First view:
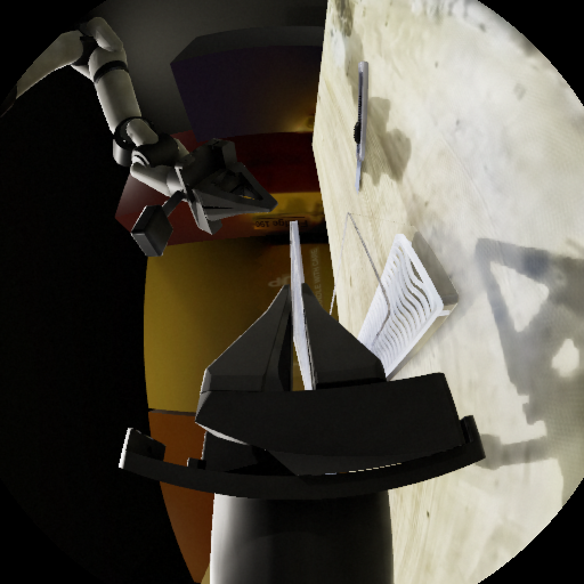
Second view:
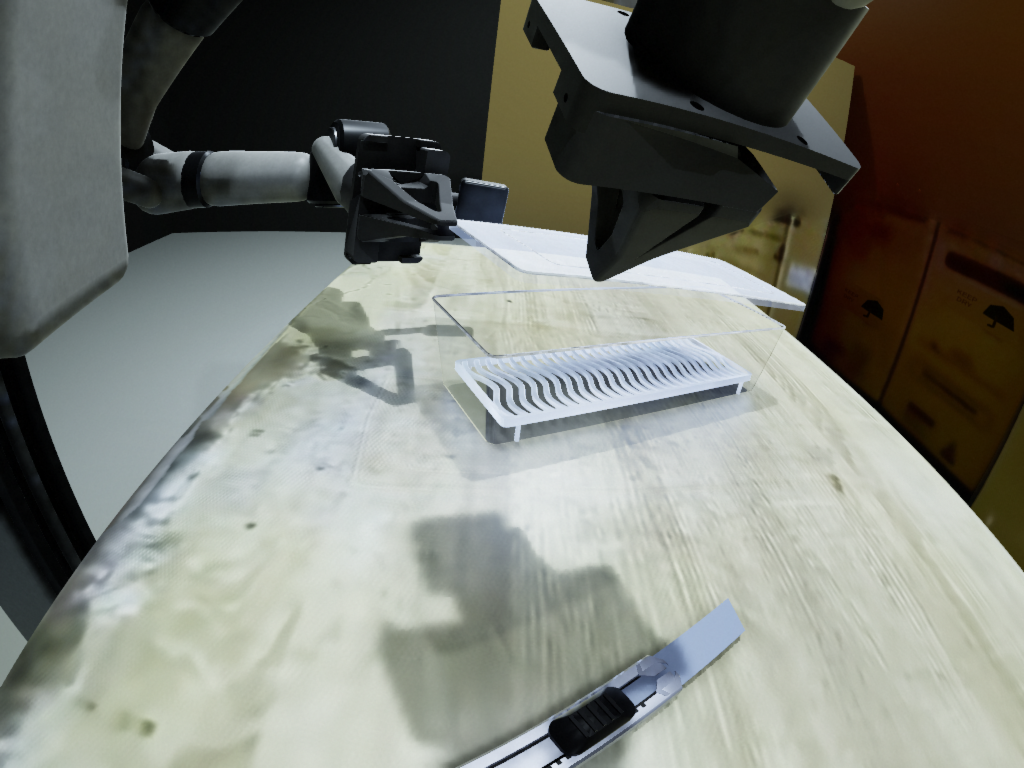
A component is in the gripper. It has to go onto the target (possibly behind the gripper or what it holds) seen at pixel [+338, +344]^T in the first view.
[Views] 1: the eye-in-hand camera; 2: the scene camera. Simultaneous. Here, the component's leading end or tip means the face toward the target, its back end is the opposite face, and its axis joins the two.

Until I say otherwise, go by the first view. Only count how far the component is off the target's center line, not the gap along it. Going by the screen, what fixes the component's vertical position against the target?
Bring it higher
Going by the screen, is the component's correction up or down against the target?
The correction is up on the screen.
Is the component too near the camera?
No
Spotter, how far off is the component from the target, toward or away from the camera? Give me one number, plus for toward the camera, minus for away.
-12.1 mm
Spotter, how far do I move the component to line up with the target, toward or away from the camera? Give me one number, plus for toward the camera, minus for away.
+12.1 mm
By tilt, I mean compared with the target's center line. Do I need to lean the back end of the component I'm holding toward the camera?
Yes.
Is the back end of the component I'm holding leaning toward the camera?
No.
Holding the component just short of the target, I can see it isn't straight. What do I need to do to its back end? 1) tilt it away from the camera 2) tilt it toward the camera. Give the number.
2
